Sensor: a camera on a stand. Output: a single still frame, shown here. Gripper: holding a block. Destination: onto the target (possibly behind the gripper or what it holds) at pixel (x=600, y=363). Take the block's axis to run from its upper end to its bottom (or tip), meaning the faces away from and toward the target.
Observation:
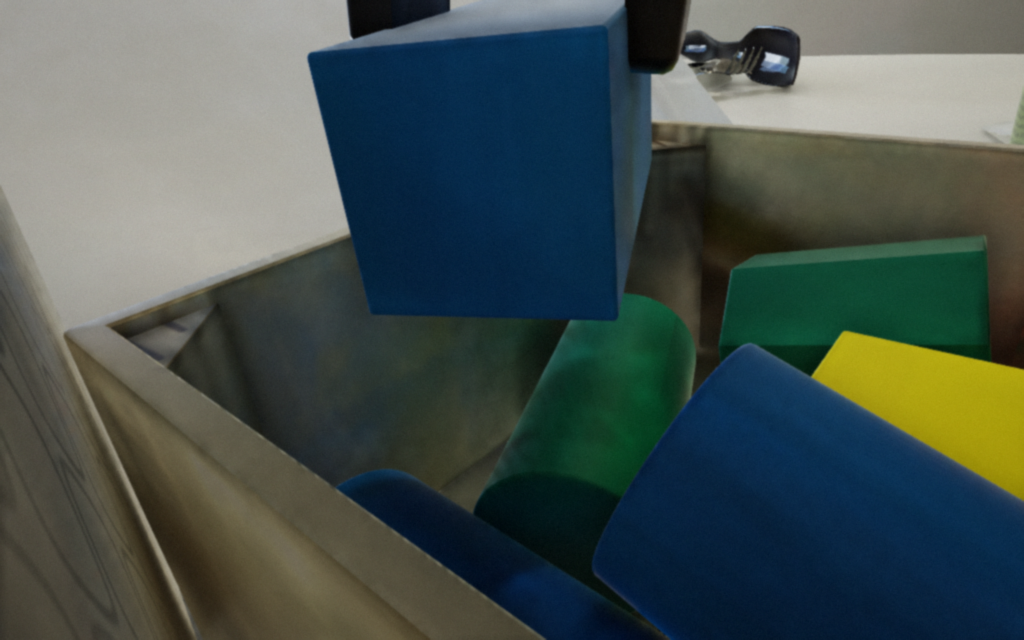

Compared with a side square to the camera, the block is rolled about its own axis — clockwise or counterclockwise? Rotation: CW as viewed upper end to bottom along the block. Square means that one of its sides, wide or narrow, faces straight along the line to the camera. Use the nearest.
Clockwise

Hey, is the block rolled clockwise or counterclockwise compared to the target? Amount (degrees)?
4° counterclockwise

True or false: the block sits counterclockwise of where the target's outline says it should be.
True.

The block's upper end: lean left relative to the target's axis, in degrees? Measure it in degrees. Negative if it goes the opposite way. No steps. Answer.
1

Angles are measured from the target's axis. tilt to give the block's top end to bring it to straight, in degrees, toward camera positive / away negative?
-2°

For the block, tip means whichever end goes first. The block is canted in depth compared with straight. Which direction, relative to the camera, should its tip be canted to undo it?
Toward the camera

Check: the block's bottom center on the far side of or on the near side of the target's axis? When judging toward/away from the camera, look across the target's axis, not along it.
Near side

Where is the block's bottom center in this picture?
(540, 222)

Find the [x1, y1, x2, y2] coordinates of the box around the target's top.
[524, 291, 651, 474]

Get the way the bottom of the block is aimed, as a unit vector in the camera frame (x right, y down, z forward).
[0.11, 0.87, 0.48]

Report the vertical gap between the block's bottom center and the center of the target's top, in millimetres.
28.4

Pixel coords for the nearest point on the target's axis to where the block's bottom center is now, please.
(595, 207)

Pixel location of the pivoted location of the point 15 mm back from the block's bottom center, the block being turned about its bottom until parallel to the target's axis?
(533, 119)

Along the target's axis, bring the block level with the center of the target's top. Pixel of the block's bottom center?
(551, 382)

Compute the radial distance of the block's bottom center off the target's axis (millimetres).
10.0
